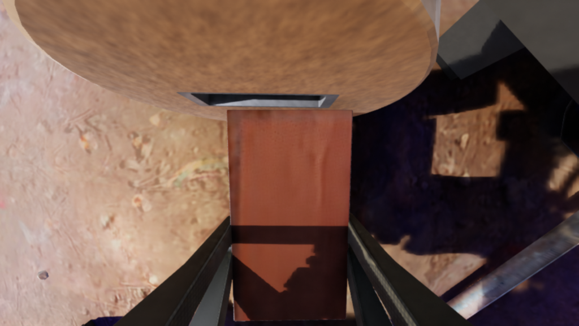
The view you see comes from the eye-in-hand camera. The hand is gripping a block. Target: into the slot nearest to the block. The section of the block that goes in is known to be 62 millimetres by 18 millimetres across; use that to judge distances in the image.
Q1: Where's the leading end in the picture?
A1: (289, 113)
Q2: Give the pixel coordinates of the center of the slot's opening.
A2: (261, 101)
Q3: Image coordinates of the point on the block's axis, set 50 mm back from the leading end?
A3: (289, 203)
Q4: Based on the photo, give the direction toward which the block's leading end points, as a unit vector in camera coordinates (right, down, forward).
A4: [0.00, -1.00, -0.10]
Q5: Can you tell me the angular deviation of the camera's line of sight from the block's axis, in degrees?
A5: 79°
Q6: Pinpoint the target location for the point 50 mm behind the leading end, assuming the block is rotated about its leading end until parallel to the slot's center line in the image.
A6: (288, 204)
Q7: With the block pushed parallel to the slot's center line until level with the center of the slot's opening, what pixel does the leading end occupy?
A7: (289, 104)
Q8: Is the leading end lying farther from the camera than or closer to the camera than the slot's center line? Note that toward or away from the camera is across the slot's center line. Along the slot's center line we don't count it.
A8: farther
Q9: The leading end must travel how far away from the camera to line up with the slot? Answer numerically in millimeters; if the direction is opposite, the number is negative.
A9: -3.3
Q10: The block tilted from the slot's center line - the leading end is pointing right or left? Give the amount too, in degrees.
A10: left, 1°
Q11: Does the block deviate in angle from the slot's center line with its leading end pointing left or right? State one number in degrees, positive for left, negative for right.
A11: 1
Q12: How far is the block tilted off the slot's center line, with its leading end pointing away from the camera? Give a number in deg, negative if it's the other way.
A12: -3
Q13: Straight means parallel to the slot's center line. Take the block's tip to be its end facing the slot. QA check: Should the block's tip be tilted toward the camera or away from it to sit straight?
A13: The tip should be tilted 3° away from the camera.
